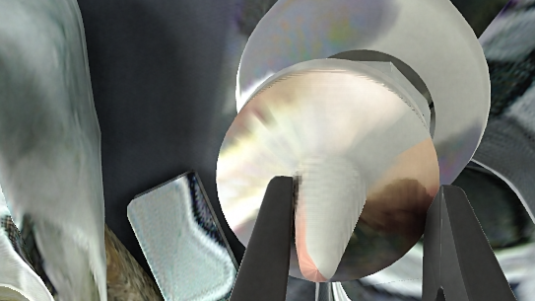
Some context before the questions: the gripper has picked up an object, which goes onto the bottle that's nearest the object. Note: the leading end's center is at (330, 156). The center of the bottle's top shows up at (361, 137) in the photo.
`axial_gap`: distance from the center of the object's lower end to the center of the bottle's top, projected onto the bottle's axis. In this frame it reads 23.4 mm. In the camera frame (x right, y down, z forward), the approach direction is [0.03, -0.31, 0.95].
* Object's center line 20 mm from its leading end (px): (325, 200)
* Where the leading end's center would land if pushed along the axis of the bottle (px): (335, 118)

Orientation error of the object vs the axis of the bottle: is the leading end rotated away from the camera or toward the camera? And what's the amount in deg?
1° away

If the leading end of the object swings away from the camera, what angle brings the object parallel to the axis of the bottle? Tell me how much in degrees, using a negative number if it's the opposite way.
-1

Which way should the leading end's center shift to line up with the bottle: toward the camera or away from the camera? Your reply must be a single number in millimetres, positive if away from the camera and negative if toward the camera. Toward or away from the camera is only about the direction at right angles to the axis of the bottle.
4.1

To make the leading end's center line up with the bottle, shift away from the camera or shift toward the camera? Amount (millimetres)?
4.1 mm away

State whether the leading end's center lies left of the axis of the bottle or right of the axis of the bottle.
Left

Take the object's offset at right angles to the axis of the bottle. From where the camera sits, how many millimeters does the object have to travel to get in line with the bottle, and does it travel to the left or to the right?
5.9 mm, to the right
